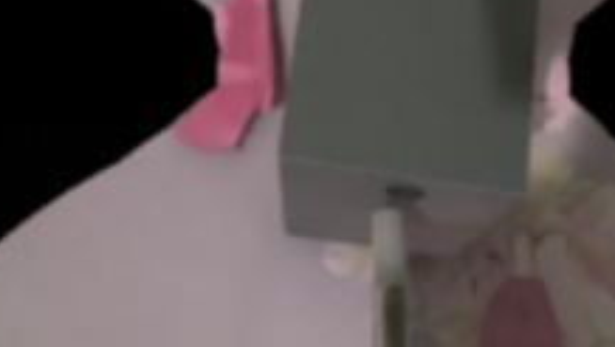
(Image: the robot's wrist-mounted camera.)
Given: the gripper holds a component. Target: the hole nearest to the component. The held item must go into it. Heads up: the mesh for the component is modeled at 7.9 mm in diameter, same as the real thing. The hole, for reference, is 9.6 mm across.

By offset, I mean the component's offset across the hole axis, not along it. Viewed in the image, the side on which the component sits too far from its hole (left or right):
Left
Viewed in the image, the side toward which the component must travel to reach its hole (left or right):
Right
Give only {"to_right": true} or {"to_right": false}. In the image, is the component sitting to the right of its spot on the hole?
{"to_right": false}
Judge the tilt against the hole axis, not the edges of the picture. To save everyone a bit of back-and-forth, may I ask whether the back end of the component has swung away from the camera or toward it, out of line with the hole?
Toward
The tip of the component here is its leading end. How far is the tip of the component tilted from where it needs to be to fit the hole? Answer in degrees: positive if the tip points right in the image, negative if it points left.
-6°
